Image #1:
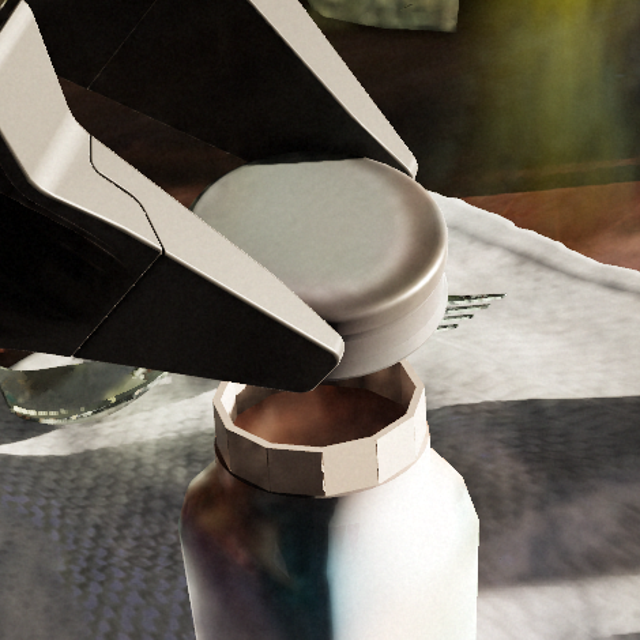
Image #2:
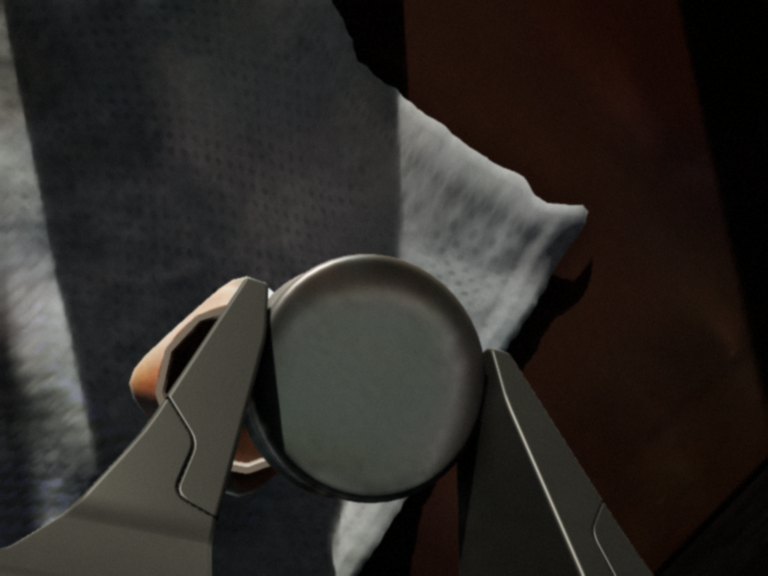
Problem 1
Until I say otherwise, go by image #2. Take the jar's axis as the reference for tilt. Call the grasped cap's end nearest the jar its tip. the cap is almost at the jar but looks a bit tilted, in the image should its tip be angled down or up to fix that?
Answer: its tip should be angled up.

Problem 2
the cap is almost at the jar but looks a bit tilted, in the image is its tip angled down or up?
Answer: its tip is angled down.

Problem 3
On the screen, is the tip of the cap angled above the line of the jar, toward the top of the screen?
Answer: No

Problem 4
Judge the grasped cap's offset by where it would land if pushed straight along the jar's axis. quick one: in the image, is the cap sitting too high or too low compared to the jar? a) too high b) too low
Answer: a

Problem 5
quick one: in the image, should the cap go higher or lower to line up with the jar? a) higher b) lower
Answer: b

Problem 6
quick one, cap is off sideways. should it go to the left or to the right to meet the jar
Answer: to the left

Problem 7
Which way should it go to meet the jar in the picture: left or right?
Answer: Left

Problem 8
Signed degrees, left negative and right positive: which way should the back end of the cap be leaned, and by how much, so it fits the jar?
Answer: -11°
